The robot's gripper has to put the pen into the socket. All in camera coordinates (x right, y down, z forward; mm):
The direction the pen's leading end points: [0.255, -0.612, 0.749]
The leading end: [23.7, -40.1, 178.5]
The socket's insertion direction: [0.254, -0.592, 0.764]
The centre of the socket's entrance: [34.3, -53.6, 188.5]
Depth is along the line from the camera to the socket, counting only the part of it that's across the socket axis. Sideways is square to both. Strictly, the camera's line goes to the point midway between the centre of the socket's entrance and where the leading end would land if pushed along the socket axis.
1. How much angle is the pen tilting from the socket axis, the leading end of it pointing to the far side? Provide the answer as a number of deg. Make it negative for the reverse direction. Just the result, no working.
-1
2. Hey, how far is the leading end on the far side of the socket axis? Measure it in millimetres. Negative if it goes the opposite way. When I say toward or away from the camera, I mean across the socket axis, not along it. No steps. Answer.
5.7
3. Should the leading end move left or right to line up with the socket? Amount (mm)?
Right, 5.1 mm
